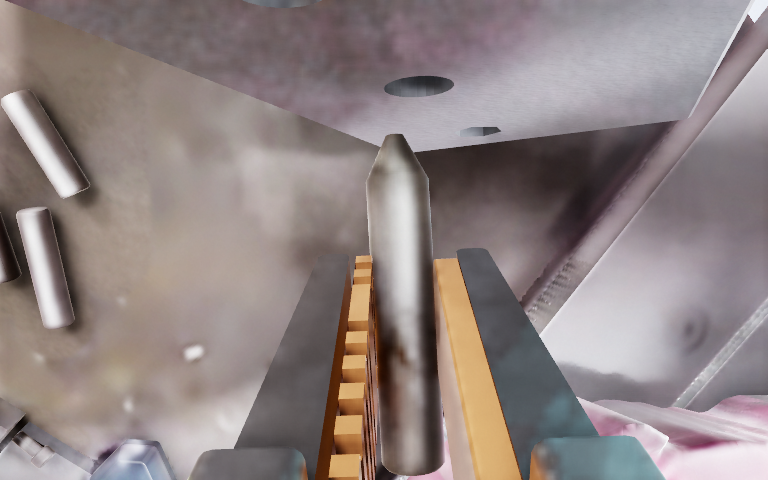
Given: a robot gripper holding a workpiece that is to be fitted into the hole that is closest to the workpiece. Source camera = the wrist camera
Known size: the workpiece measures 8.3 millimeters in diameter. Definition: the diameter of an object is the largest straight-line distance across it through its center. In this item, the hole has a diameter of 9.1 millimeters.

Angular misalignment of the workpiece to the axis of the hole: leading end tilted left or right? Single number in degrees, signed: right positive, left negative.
-0.8

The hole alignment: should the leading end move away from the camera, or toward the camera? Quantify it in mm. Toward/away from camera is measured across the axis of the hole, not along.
toward, 2.2 mm

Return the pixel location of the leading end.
(394, 135)

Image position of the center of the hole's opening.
(418, 87)

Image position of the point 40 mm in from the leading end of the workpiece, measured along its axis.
(412, 436)

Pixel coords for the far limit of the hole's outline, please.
(418, 97)

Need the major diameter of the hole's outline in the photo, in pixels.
71 px

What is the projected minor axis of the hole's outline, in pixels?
21 px

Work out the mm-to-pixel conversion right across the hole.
7.7

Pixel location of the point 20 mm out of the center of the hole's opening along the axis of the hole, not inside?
(425, 240)

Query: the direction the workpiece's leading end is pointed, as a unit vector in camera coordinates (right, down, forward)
[-0.06, -1.00, 0.03]

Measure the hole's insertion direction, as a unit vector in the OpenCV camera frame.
[-0.04, -1.00, 0.02]

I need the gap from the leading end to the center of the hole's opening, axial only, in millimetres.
5.7 mm

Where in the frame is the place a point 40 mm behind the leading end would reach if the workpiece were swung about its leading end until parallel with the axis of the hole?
(407, 435)

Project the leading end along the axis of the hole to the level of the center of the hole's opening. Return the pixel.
(392, 93)

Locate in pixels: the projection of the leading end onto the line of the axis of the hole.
(420, 130)

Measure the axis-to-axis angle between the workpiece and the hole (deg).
1.1 deg
